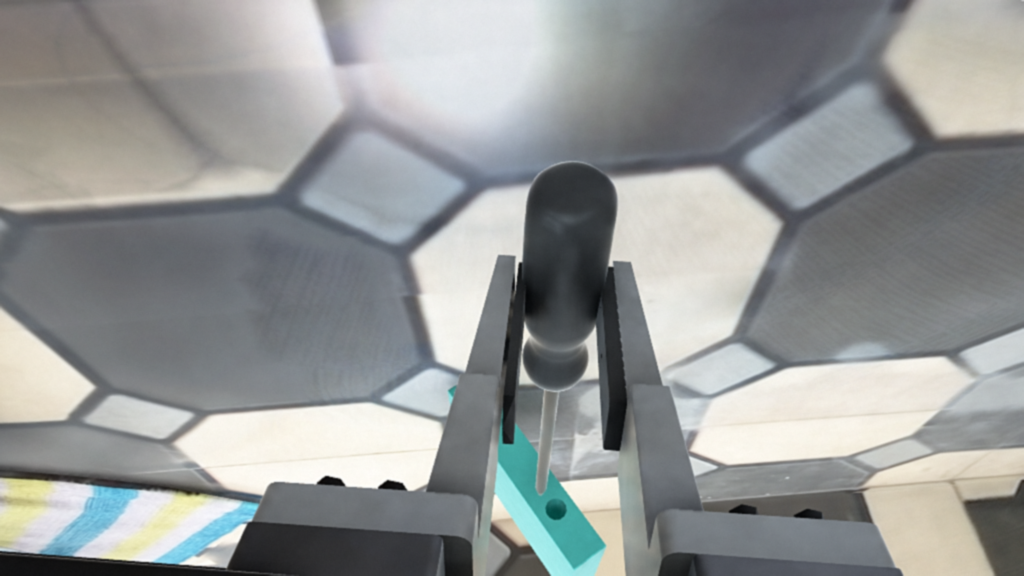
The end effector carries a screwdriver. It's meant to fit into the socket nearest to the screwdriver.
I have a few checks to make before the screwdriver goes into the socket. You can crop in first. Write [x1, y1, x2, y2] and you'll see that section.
[480, 460, 580, 560]
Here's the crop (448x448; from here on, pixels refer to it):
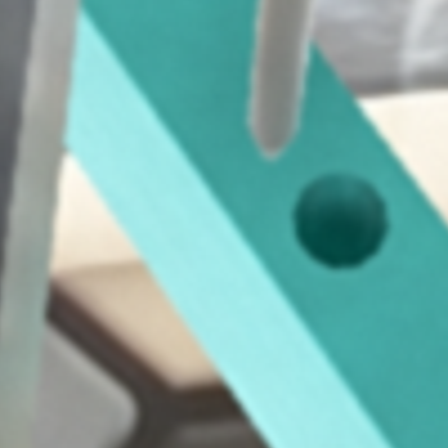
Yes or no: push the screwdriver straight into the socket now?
No. Move the screwdriver 7 mm right and 2 mm to the far side. Then push it straight in.
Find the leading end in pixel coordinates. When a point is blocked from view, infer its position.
(270, 153)
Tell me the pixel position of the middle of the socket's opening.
(340, 220)
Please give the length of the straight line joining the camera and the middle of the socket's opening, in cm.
30.7 cm
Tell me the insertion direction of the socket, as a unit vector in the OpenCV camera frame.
[0.01, 0.57, 0.82]
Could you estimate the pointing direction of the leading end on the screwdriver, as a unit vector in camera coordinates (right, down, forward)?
[0.00, 0.57, 0.82]
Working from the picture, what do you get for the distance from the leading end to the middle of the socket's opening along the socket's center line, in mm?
23 mm
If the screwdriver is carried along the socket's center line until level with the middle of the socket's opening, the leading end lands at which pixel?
(264, 230)
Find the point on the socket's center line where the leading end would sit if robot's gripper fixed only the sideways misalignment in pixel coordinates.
(352, 142)
